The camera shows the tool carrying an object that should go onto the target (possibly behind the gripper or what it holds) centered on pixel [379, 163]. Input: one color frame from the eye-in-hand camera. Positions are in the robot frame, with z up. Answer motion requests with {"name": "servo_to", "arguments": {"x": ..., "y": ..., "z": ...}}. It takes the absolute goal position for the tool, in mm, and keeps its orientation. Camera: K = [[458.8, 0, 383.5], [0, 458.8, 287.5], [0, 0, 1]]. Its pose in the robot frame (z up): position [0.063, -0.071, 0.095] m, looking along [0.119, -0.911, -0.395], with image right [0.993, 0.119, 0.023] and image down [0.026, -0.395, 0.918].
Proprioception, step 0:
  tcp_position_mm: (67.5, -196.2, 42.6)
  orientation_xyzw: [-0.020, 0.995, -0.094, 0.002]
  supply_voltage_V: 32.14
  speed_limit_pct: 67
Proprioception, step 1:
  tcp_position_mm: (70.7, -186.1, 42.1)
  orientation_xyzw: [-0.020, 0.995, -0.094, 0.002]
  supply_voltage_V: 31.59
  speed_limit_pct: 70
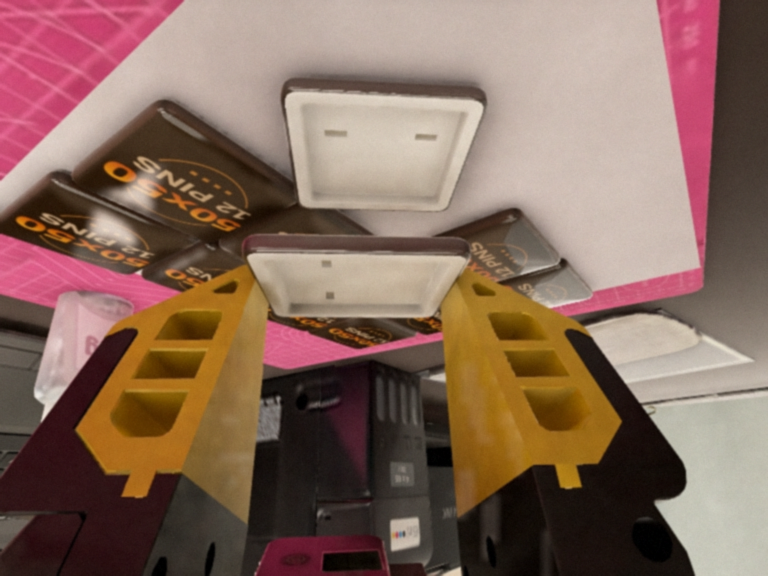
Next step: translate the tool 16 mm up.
{"name": "servo_to", "arguments": {"x": 70.7, "y": -186.1, "z": 58.1}}
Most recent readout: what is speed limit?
70%
